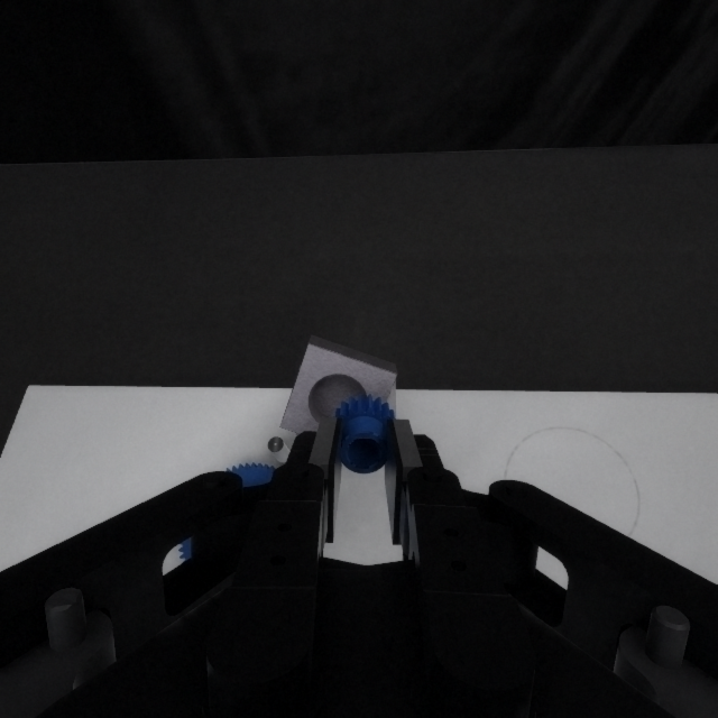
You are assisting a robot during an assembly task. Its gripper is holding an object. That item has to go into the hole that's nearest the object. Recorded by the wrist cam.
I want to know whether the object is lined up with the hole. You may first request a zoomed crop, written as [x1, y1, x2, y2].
[280, 320, 490, 530]
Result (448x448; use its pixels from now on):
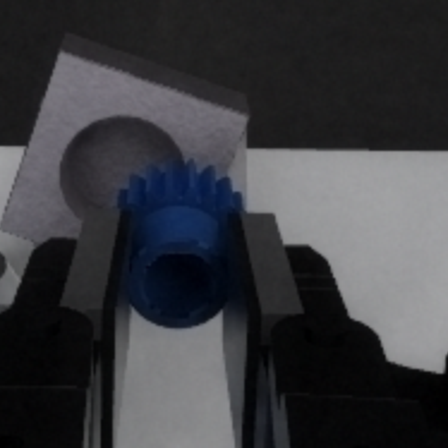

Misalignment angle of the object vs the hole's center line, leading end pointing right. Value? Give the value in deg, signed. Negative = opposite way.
0

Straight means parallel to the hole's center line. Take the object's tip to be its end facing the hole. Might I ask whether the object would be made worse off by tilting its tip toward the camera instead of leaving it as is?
Yes

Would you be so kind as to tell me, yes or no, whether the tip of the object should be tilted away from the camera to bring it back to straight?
Yes

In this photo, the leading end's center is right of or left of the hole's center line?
Right

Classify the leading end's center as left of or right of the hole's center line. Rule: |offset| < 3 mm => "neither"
Right

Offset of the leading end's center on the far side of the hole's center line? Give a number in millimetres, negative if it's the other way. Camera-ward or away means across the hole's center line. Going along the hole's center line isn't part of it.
-1
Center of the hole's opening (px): x=122, y=176
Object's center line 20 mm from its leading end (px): x=179, y=284
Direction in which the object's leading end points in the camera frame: [0.01, -0.35, 0.94]
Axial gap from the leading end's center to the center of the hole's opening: 22 mm
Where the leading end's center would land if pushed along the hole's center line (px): x=177, y=175
